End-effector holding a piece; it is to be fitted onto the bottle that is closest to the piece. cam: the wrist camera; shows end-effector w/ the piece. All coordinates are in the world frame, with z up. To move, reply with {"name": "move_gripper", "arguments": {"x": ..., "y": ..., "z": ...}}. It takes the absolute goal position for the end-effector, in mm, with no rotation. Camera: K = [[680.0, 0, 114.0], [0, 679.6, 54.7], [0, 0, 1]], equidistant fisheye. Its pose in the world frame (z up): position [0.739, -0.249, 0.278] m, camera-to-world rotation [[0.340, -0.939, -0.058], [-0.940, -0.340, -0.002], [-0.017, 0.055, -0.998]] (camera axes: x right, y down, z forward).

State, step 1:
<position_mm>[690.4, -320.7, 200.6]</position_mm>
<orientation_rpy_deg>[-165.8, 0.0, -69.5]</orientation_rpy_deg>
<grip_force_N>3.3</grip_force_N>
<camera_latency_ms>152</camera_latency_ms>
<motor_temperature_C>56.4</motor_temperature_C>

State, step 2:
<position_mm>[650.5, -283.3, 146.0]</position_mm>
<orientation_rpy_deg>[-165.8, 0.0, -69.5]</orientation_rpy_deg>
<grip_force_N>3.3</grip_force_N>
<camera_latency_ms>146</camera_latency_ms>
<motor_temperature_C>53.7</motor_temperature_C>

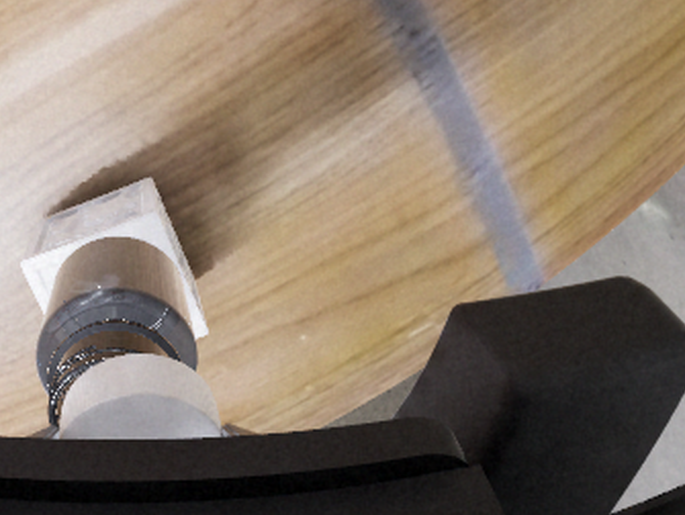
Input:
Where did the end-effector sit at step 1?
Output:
[690.4, -320.7, 200.6]

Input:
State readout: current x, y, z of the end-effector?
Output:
[650.5, -283.3, 146.0]

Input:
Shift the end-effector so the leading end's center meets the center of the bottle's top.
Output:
{"name": "move_gripper", "arguments": {"x": 646.5, "y": -278.4, "z": 141.8}}

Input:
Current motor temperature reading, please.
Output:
53.7 C

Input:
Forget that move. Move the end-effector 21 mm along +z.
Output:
{"name": "move_gripper", "arguments": {"x": 650.5, "y": -283.3, "z": 167.0}}
